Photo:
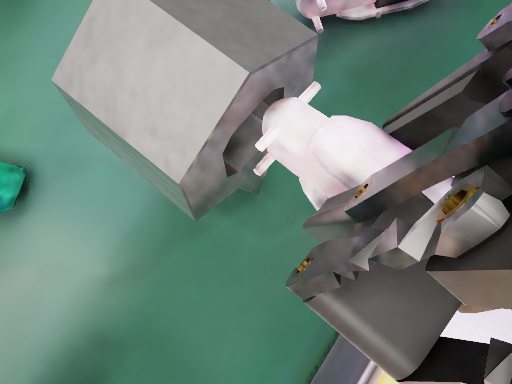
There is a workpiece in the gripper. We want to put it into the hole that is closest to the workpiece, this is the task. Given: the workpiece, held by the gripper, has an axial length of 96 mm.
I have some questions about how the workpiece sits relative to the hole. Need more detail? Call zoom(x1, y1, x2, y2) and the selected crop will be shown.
zoom(170, 0, 380, 210)
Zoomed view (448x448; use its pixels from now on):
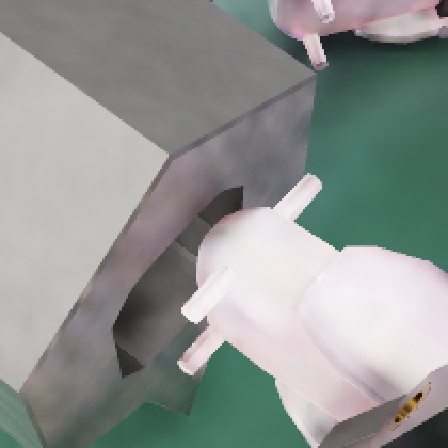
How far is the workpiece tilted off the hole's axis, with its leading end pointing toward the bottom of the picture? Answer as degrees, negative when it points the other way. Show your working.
Leading end at x=211, y=249
30 mm back along its center line: x=366, y=359
If it were straight, that would be at x=363, y=362
The difference has a component of 4.4 px toward the top of the picture
At about 6.63 px/mm, that's 4.4 / 6.63 = 0.7 mm
Its tail end leans asin(0.7 / 30) = 1° that way, so its leading end points toward the bottom of the picture
Answer: 1
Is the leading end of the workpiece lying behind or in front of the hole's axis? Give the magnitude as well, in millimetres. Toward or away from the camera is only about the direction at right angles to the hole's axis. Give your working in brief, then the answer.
Leading end at x=211, y=249, hole at x=180, y=285
Gap along the axis ≈ 2.1 mm
Pushed straight in, it lands at x=201, y=242
Its miss has a component of 9.0 px toward the viewer
Scale that way ≈ 1.86 px/mm
Offset = 9.0 / 1.86 = 4.8 mm
Answer: 4.8 mm in front
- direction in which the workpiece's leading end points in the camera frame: [-0.78, -0.58, 0.23]
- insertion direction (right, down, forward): [-0.76, -0.60, 0.23]
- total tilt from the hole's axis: 1°
